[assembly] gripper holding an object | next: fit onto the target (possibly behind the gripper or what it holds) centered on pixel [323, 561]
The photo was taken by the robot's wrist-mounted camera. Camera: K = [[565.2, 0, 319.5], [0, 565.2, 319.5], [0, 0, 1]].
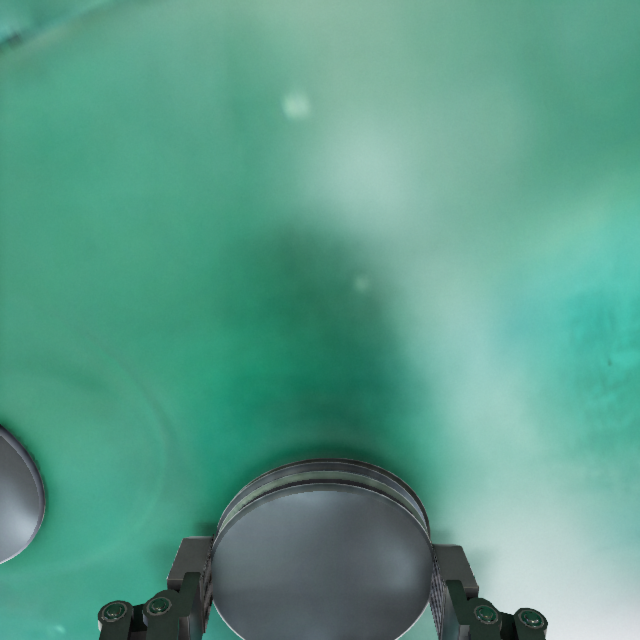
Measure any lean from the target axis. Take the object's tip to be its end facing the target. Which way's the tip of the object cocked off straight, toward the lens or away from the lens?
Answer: Away

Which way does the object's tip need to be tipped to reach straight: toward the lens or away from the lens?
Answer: Toward the lens, by 3°.

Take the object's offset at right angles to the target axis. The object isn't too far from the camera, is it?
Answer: No, it isn't.

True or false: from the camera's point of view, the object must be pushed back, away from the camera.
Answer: True
